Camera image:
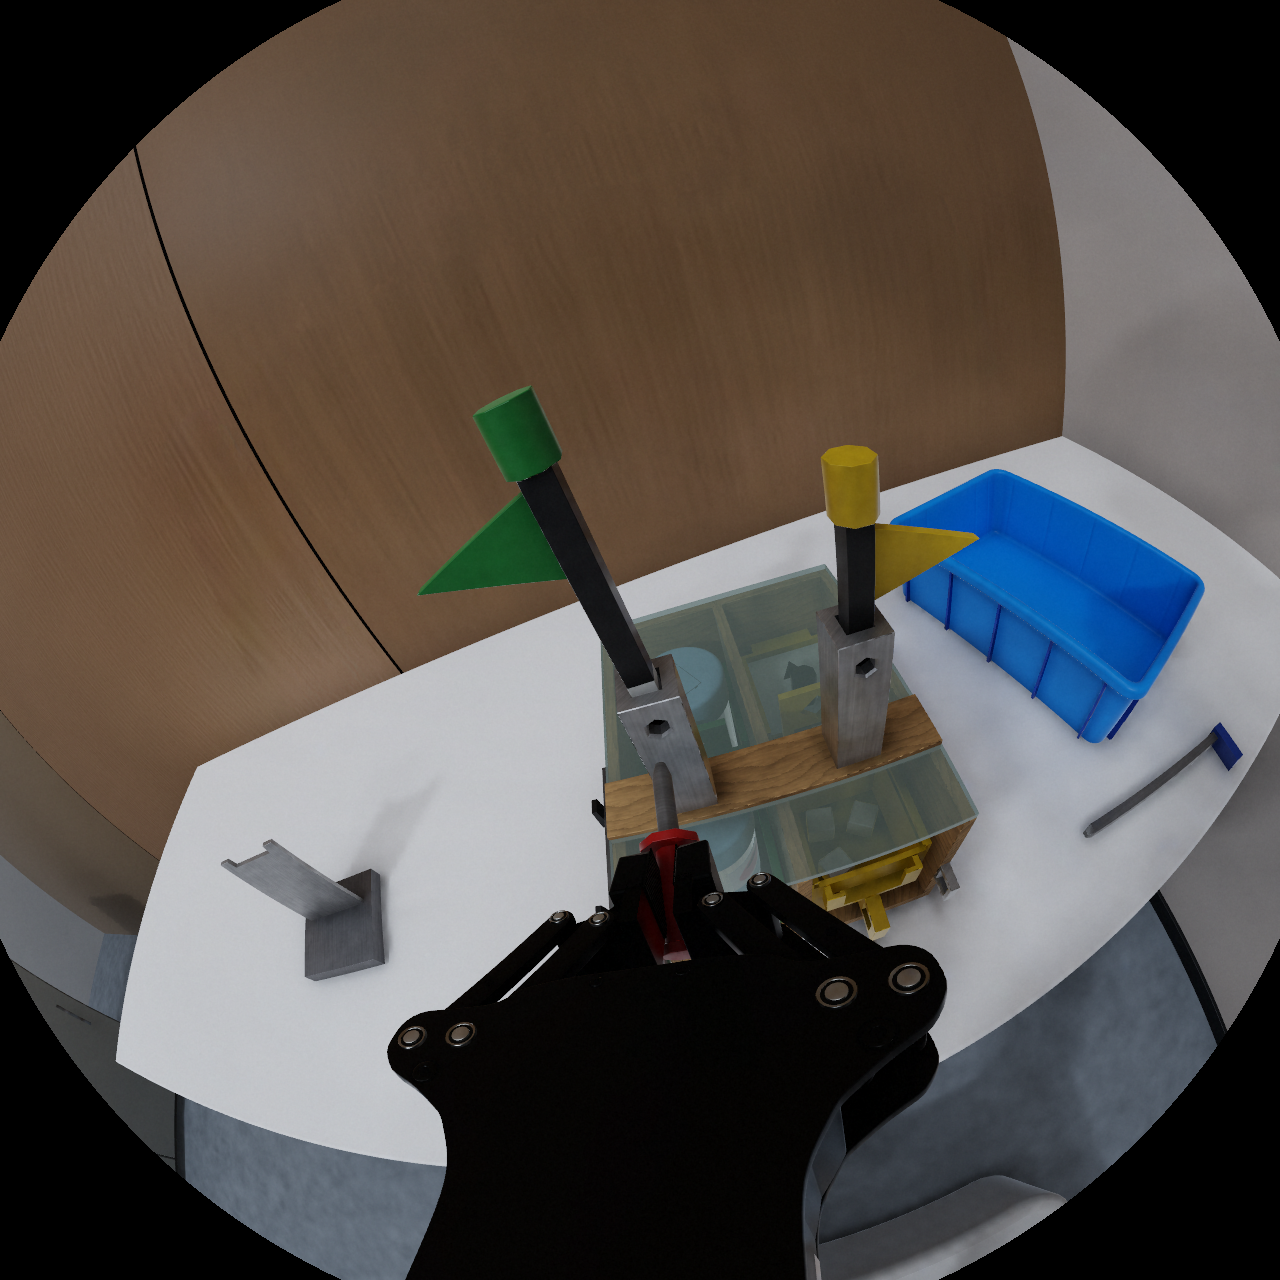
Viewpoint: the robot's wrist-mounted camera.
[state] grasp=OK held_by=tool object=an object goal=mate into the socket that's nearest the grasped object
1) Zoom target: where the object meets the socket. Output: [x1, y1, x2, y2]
[580, 670, 740, 830]
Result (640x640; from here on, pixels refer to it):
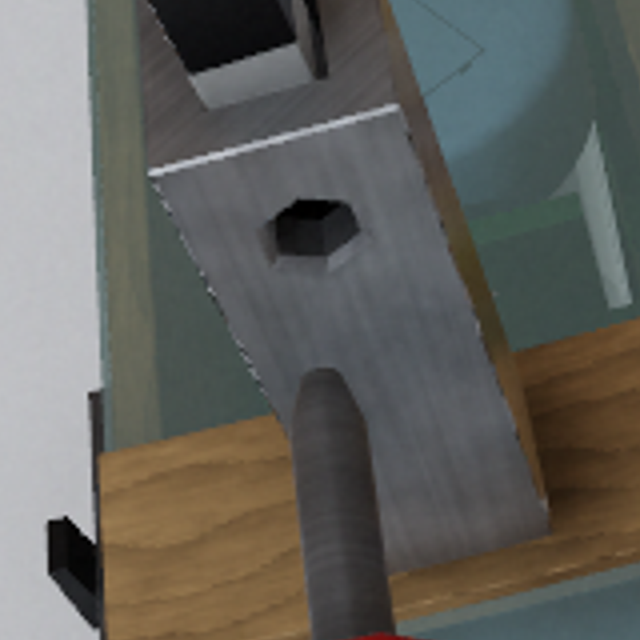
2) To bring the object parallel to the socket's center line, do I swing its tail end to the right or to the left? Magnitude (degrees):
1° right
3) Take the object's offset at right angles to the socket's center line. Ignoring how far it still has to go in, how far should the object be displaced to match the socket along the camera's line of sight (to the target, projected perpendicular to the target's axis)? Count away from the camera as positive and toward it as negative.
-3.9 mm
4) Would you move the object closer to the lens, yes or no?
Yes
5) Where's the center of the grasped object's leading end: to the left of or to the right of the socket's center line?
Left
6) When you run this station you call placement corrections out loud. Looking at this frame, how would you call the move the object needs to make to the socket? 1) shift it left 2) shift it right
2
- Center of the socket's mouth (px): (314, 235)
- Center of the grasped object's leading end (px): (321, 377)
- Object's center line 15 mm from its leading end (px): (342, 542)
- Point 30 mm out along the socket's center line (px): (360, 557)
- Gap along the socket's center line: 11.2 mm
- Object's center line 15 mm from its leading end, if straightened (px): (343, 540)
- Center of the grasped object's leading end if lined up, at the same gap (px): (330, 346)
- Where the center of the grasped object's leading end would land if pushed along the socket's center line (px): (306, 266)
